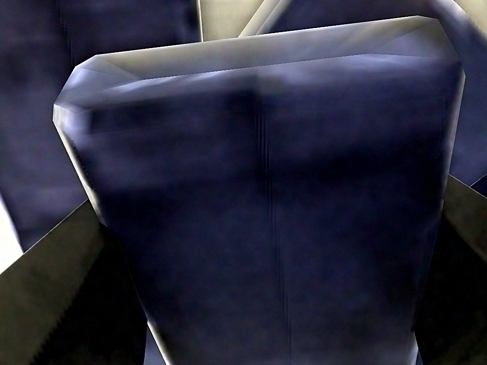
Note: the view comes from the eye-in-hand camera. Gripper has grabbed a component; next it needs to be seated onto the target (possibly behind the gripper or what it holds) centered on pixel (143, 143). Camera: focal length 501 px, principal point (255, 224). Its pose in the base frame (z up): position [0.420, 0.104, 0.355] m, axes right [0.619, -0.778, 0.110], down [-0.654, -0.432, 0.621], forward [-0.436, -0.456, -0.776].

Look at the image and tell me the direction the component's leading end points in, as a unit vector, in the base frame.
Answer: [0.14, -0.04, -0.99]
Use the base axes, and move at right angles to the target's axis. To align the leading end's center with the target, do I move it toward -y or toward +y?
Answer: +y
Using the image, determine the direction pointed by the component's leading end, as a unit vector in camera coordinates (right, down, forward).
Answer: [0.00, -0.69, 0.73]
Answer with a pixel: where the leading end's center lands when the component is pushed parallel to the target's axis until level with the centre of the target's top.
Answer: (265, 156)
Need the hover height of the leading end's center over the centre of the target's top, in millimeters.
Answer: 13.5
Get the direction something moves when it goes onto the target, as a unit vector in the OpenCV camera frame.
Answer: [-0.11, -0.62, 0.78]
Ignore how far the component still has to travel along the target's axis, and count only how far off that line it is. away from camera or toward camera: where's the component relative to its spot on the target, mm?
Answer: away from camera, 3.2 mm
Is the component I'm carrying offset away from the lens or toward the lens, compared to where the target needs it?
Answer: It's offset away from the lens.
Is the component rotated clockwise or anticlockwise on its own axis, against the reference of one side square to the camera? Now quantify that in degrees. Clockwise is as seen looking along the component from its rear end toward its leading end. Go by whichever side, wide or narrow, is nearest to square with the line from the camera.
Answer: 3.6° anticlockwise
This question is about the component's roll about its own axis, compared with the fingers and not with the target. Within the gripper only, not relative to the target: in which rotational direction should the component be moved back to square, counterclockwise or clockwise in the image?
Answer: Clockwise
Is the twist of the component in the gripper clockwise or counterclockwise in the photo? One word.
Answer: counterclockwise
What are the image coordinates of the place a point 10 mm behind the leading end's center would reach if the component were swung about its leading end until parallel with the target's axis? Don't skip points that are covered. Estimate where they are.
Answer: (291, 266)
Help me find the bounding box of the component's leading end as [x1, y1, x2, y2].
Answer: [85, 8, 435, 327]
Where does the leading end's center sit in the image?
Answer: (278, 211)
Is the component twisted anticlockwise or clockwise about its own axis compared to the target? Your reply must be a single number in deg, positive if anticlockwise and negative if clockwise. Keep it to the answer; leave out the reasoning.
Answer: +6.3
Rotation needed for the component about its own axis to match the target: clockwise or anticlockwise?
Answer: clockwise
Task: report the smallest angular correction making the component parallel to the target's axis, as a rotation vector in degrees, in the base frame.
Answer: [2, 8, 0]
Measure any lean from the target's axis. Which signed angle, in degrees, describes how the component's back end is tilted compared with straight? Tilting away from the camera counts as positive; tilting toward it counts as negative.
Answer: +4.9°
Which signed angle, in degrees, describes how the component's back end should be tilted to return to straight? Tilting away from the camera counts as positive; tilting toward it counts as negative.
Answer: -4.9°
